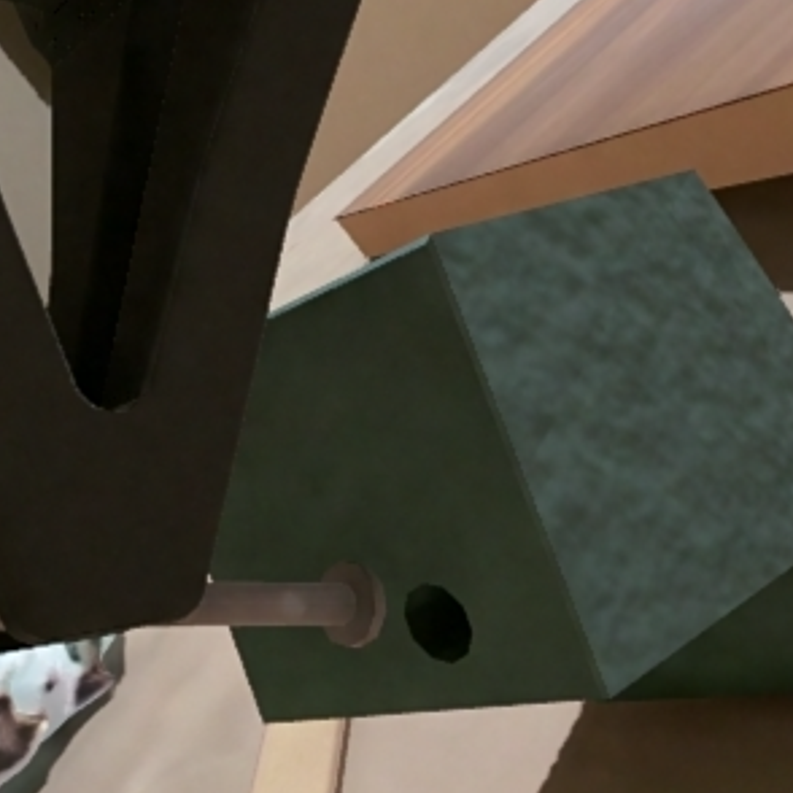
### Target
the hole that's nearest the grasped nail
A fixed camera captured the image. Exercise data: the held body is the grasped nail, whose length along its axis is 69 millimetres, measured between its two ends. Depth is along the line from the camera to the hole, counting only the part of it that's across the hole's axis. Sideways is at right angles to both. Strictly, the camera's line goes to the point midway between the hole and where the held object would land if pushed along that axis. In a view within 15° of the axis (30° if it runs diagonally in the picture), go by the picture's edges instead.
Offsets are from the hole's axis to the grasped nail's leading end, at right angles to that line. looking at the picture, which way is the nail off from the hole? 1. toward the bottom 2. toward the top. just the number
2
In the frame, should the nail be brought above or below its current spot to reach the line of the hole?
Below
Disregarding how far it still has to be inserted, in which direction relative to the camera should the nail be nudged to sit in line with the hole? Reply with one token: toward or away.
away
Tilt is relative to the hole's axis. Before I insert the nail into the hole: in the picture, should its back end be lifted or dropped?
Dropped
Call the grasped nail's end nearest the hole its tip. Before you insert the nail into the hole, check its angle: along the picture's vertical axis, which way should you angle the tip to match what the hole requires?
Up
